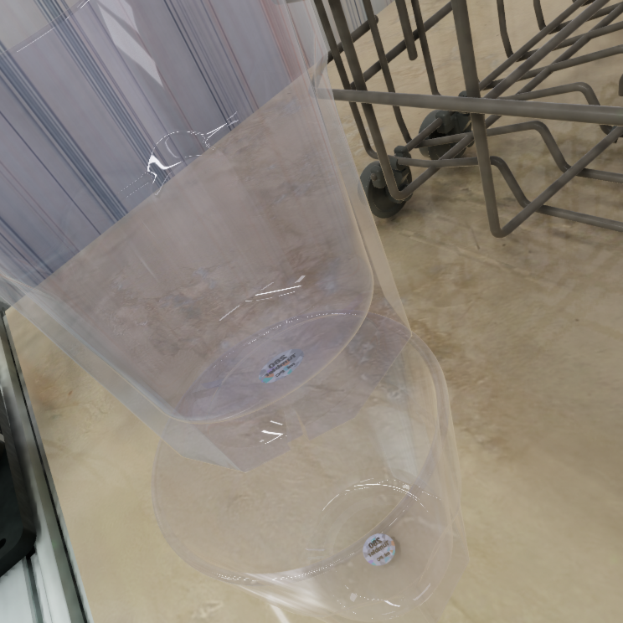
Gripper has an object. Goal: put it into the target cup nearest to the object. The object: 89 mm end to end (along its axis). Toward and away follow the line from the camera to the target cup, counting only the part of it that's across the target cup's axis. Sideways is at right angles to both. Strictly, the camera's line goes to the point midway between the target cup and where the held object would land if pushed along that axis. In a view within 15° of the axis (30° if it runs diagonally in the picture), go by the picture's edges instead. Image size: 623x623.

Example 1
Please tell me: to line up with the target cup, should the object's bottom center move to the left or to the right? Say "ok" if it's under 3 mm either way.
Left

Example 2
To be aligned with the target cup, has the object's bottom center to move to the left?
Yes

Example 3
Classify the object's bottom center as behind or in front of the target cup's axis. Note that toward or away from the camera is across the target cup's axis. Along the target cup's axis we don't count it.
Behind

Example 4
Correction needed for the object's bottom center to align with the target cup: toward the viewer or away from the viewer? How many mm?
Toward, 2 mm

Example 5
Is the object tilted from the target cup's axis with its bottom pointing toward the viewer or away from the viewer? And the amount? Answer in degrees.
Toward, 14.7°

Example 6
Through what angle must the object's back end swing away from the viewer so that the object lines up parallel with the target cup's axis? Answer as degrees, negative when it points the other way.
-14.7
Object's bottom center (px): [287, 375]
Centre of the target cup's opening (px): [283, 423]
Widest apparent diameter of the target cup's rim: 307 px
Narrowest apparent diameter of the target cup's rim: 225 px
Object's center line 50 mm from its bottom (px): [162, 187]
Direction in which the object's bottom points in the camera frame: [0.50, 0.72, 0.48]
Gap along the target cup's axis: 11 mm
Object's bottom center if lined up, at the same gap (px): [263, 397]
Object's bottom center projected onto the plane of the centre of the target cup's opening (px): [305, 401]
